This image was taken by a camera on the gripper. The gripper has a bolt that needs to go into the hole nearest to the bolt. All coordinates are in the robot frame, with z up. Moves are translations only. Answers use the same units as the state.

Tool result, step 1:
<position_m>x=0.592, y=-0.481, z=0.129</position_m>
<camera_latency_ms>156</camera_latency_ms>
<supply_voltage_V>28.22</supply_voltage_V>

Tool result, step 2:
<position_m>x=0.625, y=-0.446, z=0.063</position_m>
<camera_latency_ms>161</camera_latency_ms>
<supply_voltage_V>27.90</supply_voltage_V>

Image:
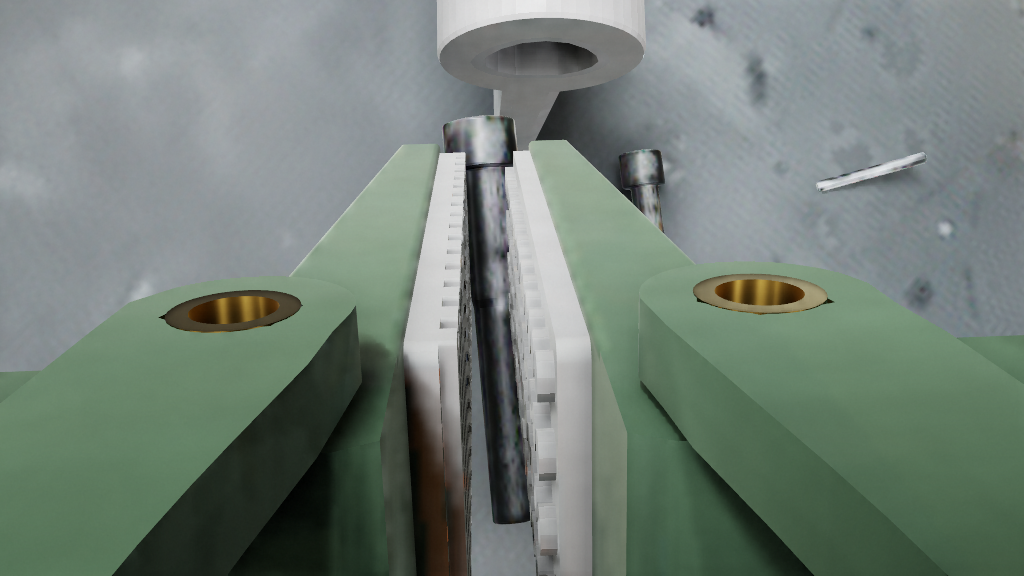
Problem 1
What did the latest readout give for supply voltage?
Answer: 27.90 V
